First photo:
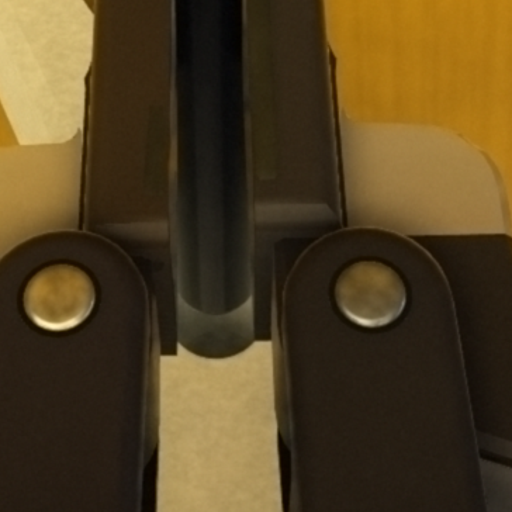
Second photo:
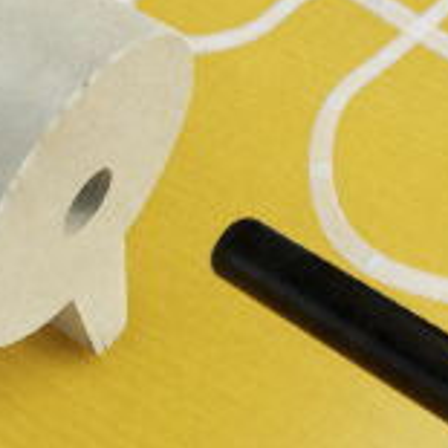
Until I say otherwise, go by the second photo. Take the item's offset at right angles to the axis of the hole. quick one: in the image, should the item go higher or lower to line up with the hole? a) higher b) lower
b
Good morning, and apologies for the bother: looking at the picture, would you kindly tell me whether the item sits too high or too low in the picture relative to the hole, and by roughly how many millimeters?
Too high, by 6.0 mm
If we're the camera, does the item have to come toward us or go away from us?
away from us
